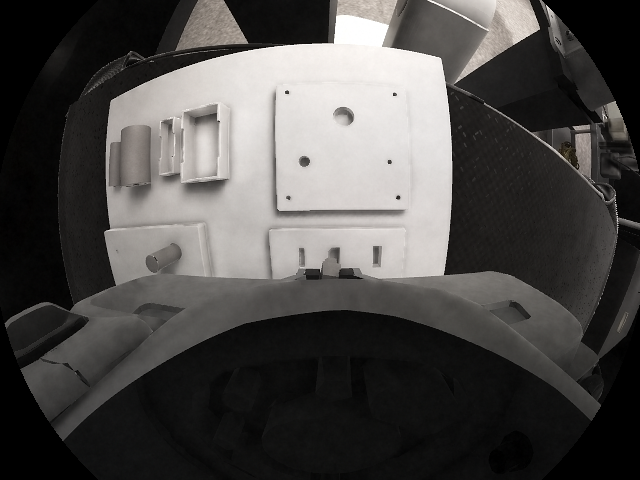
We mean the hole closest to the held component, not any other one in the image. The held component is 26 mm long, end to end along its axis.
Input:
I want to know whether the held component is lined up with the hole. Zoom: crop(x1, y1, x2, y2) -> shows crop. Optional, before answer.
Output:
crop(280, 200, 380, 300)
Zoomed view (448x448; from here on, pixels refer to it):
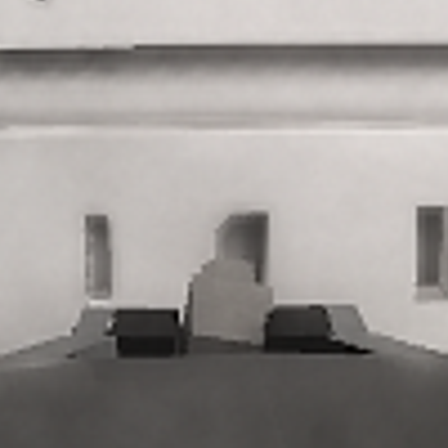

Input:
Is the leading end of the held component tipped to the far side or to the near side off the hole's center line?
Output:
Near side

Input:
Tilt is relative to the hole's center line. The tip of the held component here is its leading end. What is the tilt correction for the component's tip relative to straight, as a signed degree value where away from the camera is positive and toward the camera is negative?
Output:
+12°

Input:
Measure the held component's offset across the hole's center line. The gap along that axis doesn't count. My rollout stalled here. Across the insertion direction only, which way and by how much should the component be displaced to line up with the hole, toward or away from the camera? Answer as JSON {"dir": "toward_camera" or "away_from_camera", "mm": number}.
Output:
{"dir": "away_from_camera", "mm": 1.6}

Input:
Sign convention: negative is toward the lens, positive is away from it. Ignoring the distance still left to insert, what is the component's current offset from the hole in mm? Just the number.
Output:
-1.6

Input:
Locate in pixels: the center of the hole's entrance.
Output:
(240, 260)

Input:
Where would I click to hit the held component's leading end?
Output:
(218, 301)

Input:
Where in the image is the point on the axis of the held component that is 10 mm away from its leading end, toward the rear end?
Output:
(219, 336)

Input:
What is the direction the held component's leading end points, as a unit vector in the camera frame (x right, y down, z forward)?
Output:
[0.02, -0.44, 0.90]

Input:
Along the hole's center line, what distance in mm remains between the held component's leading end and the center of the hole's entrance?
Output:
Can't tell exactly at this size: about 18 to 38 mm. A closer look would help.

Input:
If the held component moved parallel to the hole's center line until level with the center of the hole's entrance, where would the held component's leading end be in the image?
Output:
(214, 255)

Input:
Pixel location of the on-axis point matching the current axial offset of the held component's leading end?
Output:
(248, 307)
